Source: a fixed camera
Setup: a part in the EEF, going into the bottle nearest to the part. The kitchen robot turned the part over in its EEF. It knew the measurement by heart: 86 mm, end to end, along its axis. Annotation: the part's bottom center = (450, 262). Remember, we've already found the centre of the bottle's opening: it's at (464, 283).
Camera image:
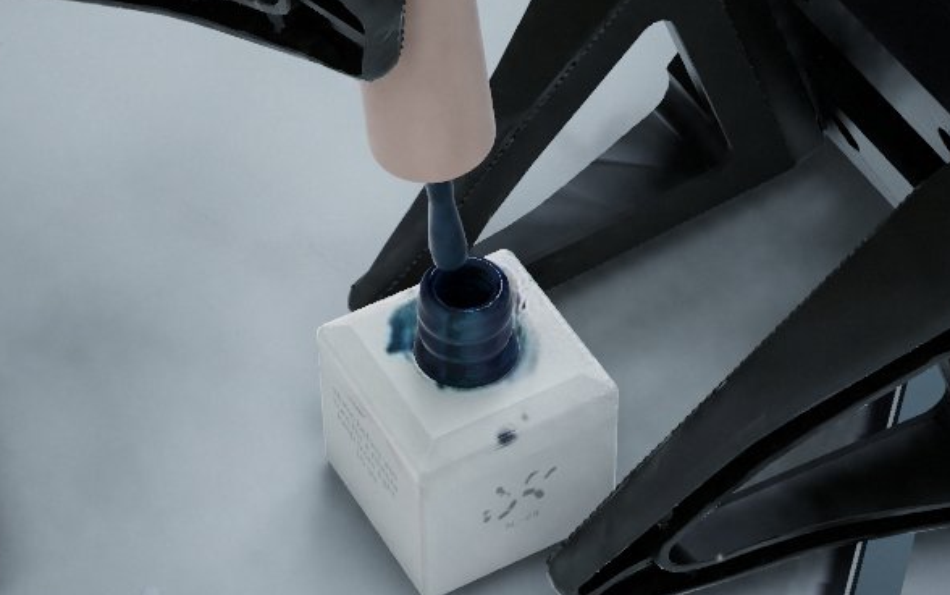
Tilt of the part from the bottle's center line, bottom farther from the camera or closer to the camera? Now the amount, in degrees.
farther, 4.7°

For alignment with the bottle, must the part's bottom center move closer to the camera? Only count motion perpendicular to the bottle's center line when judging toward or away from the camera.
yes

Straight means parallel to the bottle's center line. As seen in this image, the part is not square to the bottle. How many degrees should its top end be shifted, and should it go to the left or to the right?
4.3 degrees, to the right

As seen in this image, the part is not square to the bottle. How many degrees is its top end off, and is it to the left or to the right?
4.3 degrees, to the left

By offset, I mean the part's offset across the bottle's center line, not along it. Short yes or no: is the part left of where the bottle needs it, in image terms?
Yes

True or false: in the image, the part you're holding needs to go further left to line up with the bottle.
False

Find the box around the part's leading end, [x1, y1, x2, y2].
[433, 248, 468, 276]

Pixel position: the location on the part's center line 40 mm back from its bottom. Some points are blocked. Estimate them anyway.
(419, 51)

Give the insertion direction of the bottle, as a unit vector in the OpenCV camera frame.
[0.02, 0.67, 0.74]

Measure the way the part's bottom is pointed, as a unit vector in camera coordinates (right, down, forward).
[0.09, 0.61, 0.79]

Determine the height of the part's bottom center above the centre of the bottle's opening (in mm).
2.8 mm

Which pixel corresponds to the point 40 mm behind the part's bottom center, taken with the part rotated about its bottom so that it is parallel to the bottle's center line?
(444, 30)

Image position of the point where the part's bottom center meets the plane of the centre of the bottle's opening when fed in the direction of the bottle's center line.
(451, 276)
